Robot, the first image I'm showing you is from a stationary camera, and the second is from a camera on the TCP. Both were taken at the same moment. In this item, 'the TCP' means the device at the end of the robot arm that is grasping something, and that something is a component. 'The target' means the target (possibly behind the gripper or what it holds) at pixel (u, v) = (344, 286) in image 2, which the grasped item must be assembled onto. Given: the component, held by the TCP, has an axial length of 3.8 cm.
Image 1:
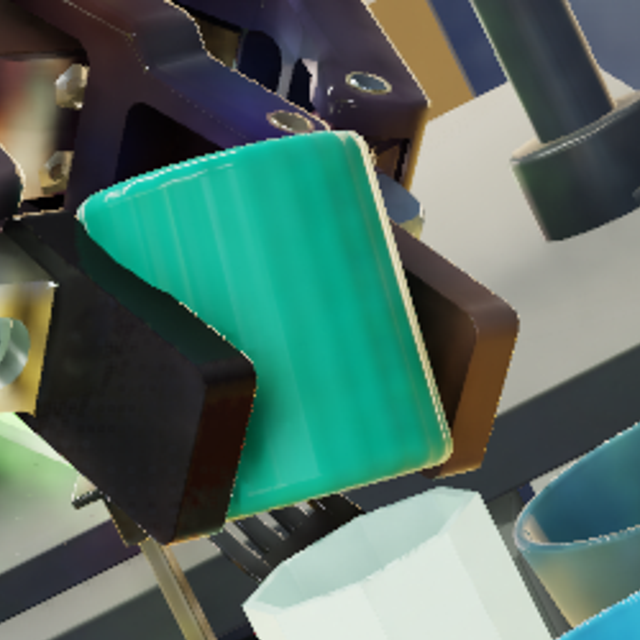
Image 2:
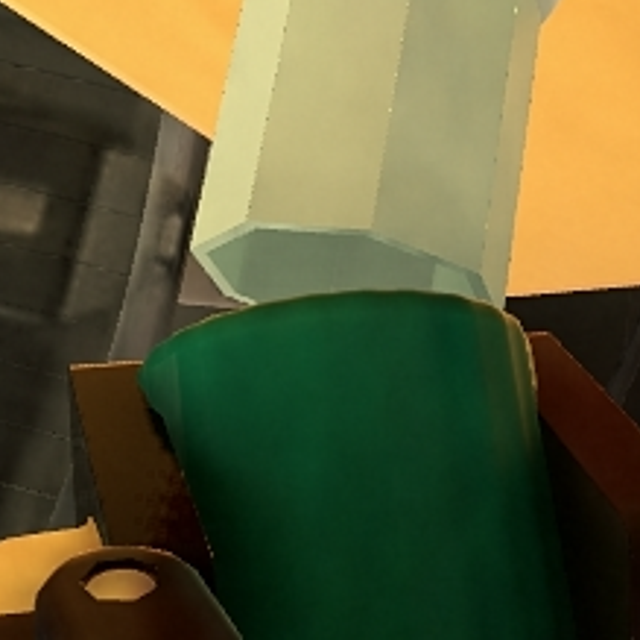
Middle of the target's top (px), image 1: (359, 548)
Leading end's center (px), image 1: (306, 499)
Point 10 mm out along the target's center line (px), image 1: (319, 470)
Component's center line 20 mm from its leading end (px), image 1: (260, 326)
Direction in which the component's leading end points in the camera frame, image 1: [0.26, 0.97, 0.02]
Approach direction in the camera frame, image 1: [0.44, 0.87, 0.22]
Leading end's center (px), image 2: (328, 348)
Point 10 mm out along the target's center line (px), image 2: (326, 389)
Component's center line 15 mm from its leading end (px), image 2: (351, 519)
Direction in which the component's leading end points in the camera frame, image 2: [-0.06, -0.88, 0.48]
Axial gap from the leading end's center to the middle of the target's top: 7 mm
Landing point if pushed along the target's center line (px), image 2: (340, 272)
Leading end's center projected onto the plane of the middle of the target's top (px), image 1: (335, 556)
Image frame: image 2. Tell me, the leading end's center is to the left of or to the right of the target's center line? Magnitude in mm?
0 mm
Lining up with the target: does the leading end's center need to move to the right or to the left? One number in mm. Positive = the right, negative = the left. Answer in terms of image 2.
0
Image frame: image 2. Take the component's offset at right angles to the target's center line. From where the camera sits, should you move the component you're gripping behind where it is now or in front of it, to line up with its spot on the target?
Behind
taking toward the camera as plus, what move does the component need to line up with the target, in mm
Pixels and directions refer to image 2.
-3 mm
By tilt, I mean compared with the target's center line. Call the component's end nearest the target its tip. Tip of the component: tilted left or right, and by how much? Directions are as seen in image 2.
Left by 17°
